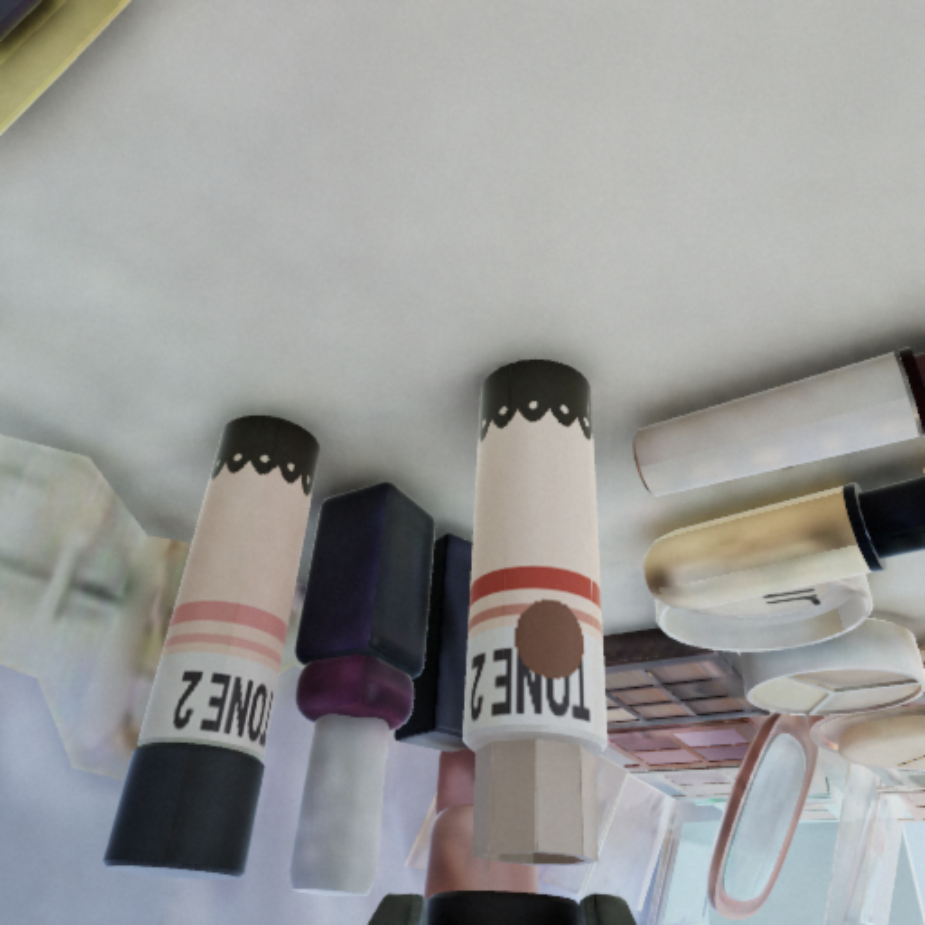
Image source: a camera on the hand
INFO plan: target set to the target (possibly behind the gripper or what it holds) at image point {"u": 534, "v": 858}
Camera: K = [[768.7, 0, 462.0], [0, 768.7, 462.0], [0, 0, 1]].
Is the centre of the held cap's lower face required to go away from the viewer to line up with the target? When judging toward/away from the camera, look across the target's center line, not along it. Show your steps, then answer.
Leading end at (503,899), target at (534,858)
Gap along the axis ≈ 4.0 mm
Pushed straight on, it lands at (504,863)
Its miss has a component of 6.2 px away from the viewer
Scale that way ≈ 0.85 px/mm
Offset = 6.2 / 0.85 = 7.3 mm
Answer: No

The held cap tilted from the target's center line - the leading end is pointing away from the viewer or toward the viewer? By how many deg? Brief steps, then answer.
If it were straight, the held cap would be seen about 87° from end-on
It's seen about 85° from end-on
Its back end leans 87 - 85 = 2° toward the viewer, so its leading end points away from the viewer
Answer: 2 degrees away
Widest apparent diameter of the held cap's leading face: 156 px
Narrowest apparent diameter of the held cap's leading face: 16 px
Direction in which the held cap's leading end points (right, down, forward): [0.04, -0.82, 0.57]
